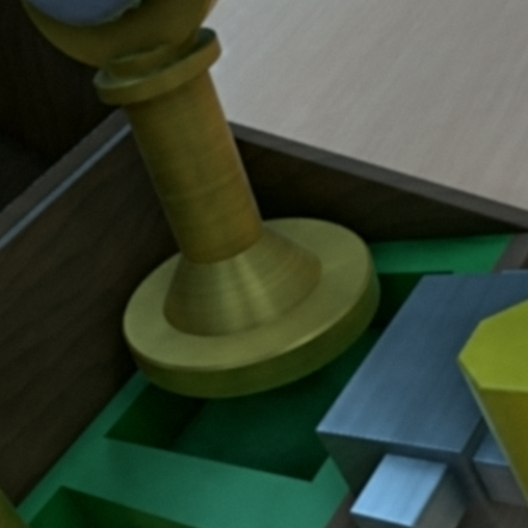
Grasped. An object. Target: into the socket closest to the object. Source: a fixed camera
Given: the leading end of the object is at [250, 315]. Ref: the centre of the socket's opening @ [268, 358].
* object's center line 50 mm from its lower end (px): [141, 24]
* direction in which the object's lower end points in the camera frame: [0.40, 0.81, 0.42]
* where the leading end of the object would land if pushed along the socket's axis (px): [266, 342]
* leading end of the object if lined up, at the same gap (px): [251, 331]
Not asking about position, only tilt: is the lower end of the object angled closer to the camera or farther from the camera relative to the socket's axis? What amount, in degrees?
farther, 4.7 degrees
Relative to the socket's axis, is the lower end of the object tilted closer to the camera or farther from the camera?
farther
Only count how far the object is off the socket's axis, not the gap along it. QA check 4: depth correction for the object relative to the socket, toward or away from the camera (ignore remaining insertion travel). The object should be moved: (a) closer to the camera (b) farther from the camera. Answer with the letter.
a
